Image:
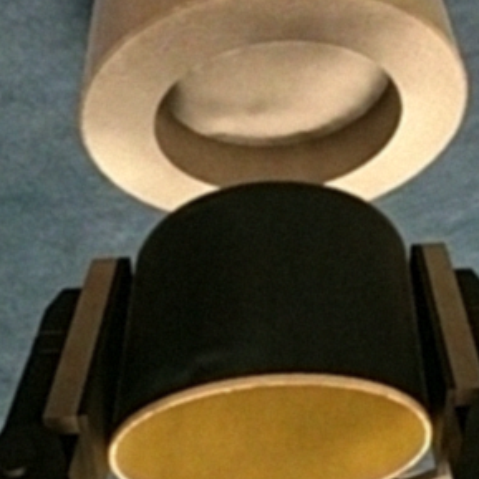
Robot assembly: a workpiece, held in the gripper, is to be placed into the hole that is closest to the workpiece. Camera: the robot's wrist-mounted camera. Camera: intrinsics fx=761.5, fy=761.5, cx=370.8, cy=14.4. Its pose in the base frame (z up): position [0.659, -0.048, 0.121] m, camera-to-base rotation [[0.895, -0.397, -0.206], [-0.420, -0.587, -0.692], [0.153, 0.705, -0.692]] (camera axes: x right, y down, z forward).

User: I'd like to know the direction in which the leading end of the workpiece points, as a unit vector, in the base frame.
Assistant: [0.02, -0.10, -1.00]
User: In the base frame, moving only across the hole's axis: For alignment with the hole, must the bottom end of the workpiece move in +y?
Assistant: yes
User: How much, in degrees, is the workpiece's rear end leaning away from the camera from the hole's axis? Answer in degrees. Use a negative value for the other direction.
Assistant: -4
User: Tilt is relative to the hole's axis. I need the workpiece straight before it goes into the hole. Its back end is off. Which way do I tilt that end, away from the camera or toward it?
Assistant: Away from the camera.
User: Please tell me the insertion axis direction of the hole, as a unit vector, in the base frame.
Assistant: [0.00, 0.00, -1.00]
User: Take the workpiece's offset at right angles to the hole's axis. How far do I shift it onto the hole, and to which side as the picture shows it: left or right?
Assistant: 3.9 mm to the right
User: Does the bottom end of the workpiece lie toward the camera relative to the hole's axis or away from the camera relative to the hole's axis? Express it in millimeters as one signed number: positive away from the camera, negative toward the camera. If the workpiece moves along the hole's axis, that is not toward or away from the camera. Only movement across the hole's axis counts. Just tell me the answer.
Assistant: 4.2
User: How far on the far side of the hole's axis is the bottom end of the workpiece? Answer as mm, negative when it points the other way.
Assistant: 4.2
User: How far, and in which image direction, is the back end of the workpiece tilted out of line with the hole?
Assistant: 3° to the left
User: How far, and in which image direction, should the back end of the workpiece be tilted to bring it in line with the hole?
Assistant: 3° to the right
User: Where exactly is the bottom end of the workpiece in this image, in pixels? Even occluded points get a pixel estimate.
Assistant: (274, 248)
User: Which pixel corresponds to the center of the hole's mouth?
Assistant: (281, 125)
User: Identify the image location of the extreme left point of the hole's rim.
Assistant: (154, 137)
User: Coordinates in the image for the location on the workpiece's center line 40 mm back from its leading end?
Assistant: (274, 446)
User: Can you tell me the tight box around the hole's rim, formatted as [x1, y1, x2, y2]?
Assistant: [153, 41, 402, 193]
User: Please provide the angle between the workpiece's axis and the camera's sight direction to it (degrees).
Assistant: 58°
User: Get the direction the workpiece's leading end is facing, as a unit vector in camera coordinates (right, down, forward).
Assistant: [-0.10, -0.65, 0.75]
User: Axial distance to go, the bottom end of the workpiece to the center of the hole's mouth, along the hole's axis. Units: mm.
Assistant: 29.9 mm
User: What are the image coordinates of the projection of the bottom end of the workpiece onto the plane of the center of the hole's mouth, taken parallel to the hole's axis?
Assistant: (266, 137)
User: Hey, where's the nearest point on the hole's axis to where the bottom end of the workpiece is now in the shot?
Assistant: (291, 237)
